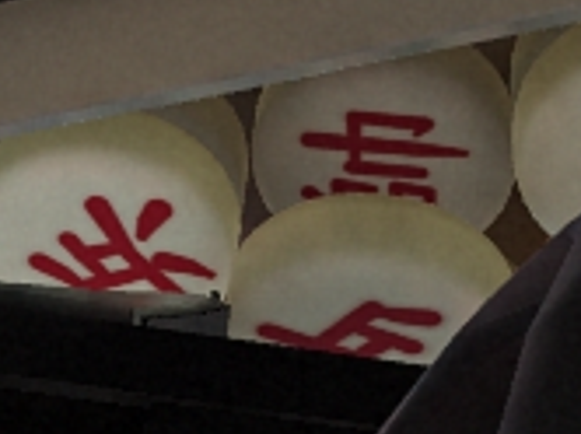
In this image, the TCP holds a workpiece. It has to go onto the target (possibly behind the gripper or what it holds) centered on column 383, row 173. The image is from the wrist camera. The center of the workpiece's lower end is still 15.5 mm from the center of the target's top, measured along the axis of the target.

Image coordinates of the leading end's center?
(373, 278)
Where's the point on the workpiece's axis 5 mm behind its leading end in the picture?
(369, 320)
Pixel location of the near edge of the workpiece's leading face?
(378, 184)
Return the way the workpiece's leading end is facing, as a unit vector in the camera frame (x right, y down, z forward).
[0.07, -0.78, 0.63]
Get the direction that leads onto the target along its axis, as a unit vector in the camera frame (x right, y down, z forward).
[0.05, -0.67, 0.74]
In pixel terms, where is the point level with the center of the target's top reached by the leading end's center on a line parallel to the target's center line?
(380, 174)
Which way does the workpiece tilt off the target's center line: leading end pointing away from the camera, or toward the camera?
toward
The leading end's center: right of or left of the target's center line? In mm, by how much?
0.3 mm left
